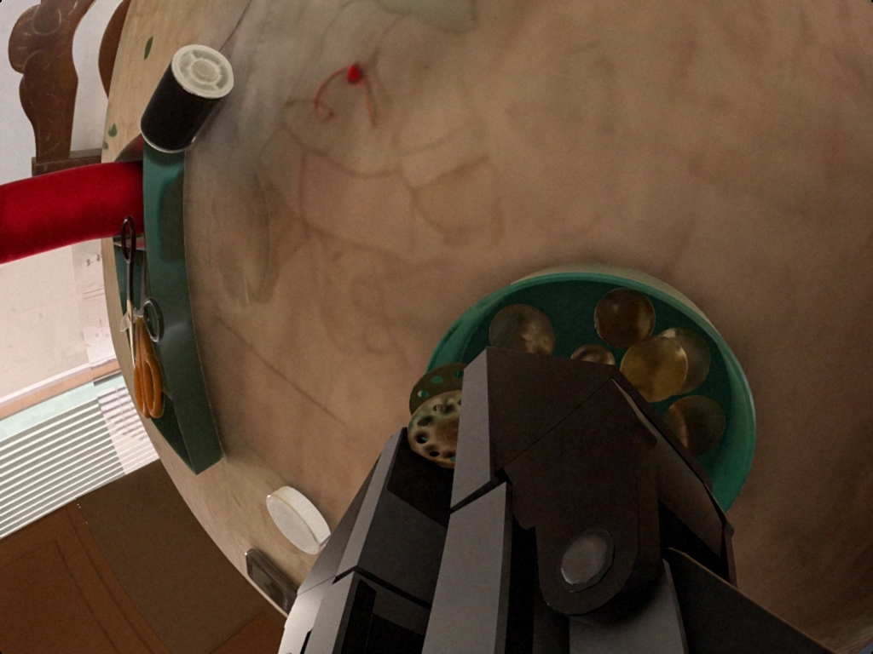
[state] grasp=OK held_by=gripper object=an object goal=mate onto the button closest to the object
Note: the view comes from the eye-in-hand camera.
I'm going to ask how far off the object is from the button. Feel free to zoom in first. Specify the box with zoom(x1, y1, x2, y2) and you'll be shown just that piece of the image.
zoom(380, 280, 580, 480)
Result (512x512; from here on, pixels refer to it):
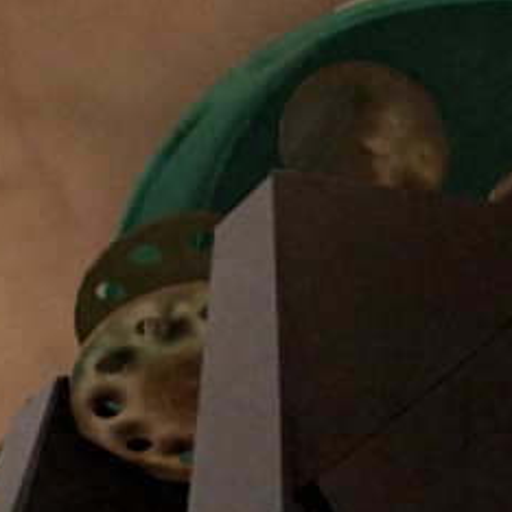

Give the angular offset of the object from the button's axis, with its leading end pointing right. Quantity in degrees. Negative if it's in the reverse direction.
-31

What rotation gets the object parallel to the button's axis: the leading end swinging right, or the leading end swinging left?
right

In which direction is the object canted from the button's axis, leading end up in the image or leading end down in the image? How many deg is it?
up, 8 deg

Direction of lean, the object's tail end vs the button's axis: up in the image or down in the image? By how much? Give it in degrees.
down, 8 deg

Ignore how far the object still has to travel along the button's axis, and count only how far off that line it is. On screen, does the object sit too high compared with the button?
No

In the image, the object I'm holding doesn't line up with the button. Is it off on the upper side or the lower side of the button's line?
lower

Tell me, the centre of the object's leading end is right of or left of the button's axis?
left

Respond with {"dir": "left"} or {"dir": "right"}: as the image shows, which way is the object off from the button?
{"dir": "left"}
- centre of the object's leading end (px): [192, 311]
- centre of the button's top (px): [358, 151]
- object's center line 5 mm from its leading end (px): [196, 347]
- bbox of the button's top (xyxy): [276, 65, 445, 234]
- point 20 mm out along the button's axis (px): [286, 225]
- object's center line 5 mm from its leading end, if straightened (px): [165, 337]
